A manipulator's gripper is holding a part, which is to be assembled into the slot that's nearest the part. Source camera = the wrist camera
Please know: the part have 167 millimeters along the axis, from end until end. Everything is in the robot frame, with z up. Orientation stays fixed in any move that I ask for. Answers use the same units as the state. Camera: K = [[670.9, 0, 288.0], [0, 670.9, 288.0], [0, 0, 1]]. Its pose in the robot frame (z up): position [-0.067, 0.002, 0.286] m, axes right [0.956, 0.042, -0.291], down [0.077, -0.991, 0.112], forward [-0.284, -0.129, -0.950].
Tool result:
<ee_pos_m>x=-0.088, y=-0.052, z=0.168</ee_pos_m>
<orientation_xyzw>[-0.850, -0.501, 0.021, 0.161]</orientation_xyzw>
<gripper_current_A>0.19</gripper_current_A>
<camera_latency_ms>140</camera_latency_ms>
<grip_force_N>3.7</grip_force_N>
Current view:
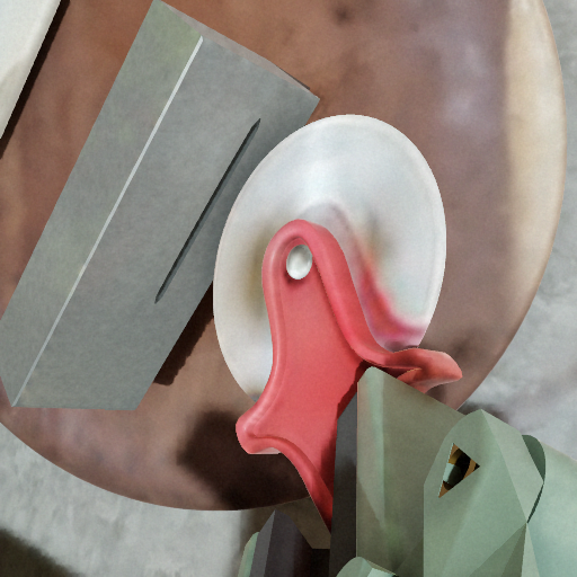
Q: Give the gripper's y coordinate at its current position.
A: -0.052 m
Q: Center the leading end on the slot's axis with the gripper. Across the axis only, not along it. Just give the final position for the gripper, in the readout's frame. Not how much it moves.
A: x=-0.096, y=-0.063, z=0.170
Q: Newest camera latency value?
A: 140 ms
